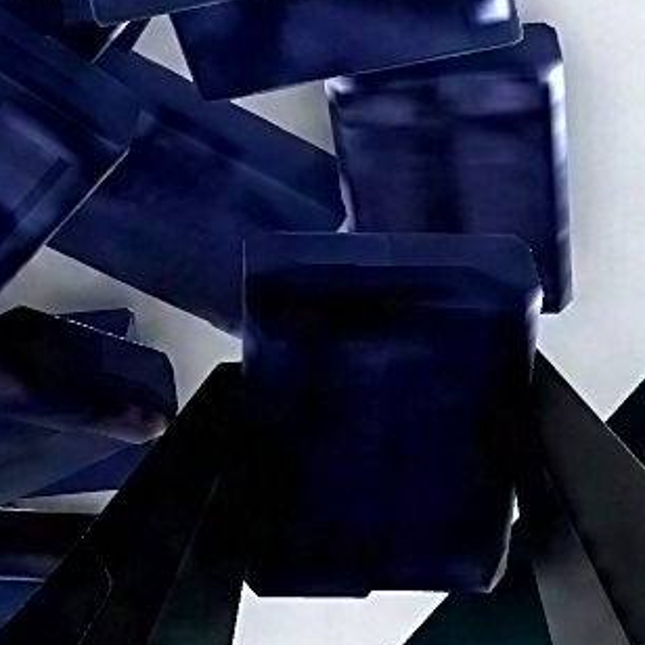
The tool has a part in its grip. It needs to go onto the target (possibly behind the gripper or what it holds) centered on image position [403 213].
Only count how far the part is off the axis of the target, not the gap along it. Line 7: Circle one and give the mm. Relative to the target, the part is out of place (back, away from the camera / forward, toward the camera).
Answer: Back, away from the camera, 1.9 mm
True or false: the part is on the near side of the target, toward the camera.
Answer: False
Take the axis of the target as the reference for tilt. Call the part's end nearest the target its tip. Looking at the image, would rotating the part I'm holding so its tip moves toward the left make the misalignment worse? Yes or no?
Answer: Yes
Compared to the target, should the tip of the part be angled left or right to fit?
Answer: Right.
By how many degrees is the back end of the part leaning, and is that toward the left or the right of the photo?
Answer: 5°, toward the right.
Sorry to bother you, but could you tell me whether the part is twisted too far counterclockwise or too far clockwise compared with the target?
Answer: Clockwise
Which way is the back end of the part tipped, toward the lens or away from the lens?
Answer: Toward the lens
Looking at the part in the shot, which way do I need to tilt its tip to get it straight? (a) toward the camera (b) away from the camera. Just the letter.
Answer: a
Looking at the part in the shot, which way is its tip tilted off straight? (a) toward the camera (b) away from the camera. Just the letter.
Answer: b
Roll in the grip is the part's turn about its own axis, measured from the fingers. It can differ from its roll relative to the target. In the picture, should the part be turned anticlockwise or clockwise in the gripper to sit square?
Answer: anticlockwise
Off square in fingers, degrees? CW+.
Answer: +6°
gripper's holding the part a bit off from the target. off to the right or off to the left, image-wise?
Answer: to the left
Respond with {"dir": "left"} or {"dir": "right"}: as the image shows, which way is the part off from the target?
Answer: {"dir": "left"}
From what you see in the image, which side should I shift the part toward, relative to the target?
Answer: The right
